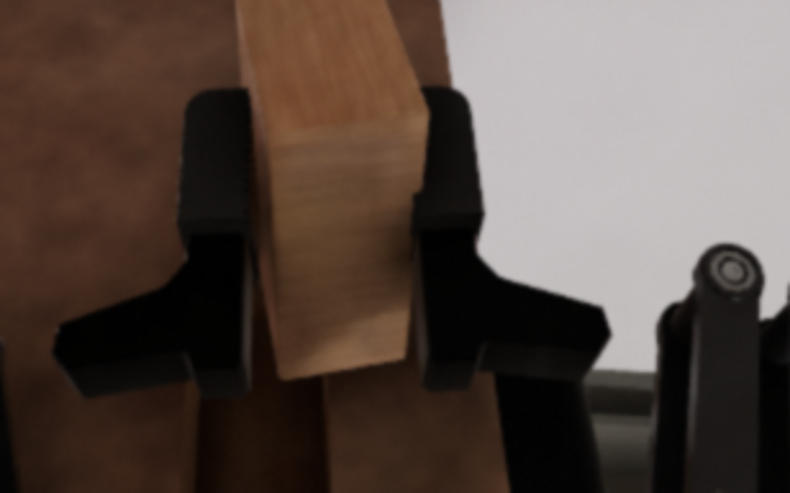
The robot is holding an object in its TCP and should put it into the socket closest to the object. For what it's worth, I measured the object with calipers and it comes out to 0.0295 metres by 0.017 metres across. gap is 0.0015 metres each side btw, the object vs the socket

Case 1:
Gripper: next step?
Swing the object's tail end 11° toward the camera, pivoting on its leading end. Twist it 9° clockwise, as seen from its tail end. Shift the object 0.0096 m left and 0.0118 m toward the camera. Then guide it straight in.
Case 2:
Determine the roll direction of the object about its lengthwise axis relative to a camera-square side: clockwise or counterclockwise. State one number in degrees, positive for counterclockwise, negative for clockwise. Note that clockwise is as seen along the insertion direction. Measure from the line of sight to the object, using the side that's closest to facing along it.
+11
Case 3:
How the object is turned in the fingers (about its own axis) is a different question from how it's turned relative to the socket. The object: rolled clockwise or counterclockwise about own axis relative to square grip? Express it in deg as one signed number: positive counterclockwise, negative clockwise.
+9
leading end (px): [322, 282]
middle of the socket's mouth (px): [257, 391]
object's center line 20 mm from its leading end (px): [323, 185]
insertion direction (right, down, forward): [-0.05, 0.62, 0.79]
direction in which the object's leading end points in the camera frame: [-0.02, 0.75, 0.66]
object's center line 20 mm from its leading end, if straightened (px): [325, 209]
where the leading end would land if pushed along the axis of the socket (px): [321, 311]
